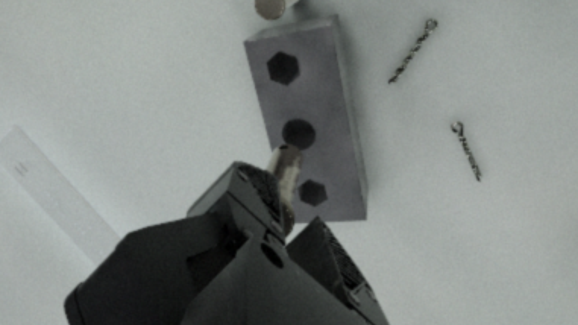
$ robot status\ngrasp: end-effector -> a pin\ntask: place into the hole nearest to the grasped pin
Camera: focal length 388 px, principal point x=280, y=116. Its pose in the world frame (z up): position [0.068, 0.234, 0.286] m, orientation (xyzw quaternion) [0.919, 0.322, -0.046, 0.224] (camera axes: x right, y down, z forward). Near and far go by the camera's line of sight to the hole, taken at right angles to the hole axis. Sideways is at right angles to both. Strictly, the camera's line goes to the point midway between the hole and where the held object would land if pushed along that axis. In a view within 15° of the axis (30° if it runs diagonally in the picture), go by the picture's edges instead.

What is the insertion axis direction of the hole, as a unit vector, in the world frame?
[0.00, 0.00, -1.00]
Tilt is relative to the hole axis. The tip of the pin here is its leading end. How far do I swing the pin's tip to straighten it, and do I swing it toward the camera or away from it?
4°, toward the camera
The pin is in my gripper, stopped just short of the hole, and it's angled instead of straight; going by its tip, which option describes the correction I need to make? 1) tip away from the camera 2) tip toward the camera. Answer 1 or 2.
2
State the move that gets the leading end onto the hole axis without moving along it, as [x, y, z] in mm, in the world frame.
[0.6, -1.4, 0.0]
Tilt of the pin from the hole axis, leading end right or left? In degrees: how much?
left, 2°
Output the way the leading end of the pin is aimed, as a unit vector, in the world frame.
[-0.01, -0.07, -1.00]
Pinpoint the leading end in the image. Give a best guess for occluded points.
x=287, y=158
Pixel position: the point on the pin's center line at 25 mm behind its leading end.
x=280, y=178
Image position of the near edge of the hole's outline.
x=304, y=120
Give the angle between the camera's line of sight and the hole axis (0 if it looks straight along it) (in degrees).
28°
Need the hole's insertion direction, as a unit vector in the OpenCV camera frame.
[0.23, -0.38, 0.89]
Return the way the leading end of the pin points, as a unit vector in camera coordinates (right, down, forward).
[0.18, -0.34, 0.92]
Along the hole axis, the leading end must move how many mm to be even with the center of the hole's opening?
37.2 mm
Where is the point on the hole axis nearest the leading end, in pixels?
x=287, y=160
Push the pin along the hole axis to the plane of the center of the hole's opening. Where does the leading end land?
x=299, y=132
